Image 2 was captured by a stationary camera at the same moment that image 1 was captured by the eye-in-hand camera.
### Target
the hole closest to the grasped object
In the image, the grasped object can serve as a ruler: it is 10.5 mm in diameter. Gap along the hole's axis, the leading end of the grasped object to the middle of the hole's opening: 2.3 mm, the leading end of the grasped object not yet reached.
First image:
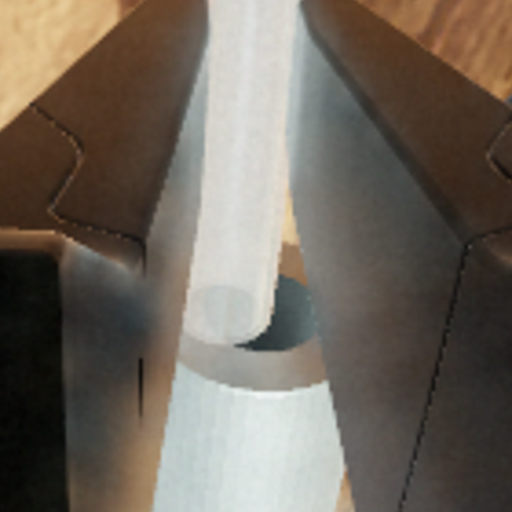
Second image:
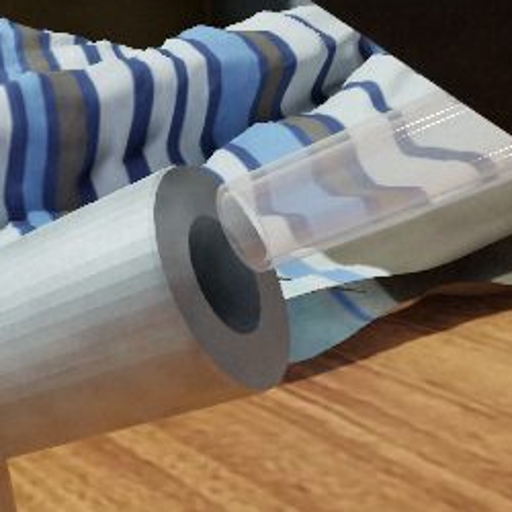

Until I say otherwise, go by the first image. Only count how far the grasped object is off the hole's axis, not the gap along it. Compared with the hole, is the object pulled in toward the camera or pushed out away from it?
Pulled in
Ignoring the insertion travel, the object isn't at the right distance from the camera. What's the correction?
Move it farther from the camera.
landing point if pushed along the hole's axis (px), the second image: x=225, y=234
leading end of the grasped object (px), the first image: x=222, y=311
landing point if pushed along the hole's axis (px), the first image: x=221, y=325
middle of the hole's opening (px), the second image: x=225, y=273
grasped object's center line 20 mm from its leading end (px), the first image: x=237, y=169
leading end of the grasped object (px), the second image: x=244, y=227
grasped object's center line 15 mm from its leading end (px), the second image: x=382, y=171
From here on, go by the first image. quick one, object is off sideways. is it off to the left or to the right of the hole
to the left
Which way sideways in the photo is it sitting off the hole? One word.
left
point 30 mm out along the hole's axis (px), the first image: x=290, y=92
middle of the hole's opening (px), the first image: x=262, y=310
